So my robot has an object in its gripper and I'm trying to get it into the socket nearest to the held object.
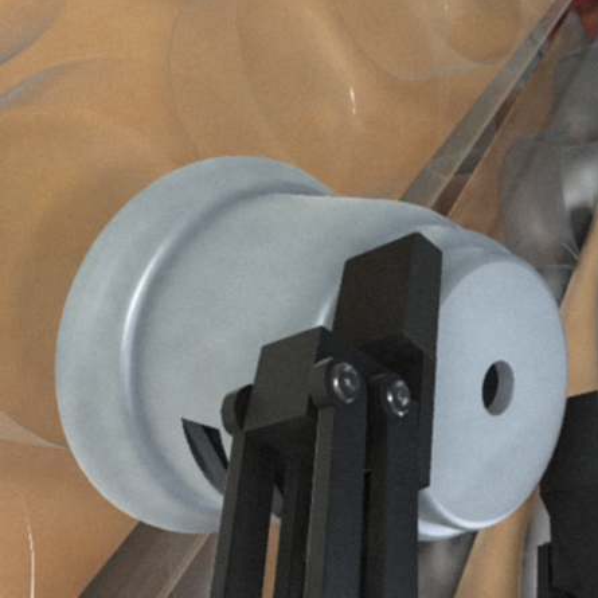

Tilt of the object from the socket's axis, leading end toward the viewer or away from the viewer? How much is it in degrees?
5 degrees away

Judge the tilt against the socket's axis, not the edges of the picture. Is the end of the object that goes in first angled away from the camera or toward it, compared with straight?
away

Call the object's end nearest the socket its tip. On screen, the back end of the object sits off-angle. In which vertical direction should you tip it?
Up

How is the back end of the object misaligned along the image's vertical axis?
Tilted down

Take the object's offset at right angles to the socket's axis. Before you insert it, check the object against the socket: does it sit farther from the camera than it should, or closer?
Farther

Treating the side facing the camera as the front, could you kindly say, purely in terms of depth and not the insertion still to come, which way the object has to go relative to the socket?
Toward the front

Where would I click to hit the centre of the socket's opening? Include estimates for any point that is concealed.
[155, 245]

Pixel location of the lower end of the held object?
[240, 336]

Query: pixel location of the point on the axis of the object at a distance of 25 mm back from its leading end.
[301, 348]

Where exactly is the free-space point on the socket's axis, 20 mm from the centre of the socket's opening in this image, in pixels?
[202, 233]

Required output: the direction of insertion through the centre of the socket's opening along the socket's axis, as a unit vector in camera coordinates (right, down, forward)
[-0.78, 0.21, 0.59]

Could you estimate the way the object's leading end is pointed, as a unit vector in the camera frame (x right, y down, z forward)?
[-0.74, 0.04, 0.67]

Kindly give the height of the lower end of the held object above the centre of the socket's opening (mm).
12.5

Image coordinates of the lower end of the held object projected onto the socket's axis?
[184, 238]

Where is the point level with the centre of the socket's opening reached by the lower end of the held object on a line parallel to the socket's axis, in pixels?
[210, 339]
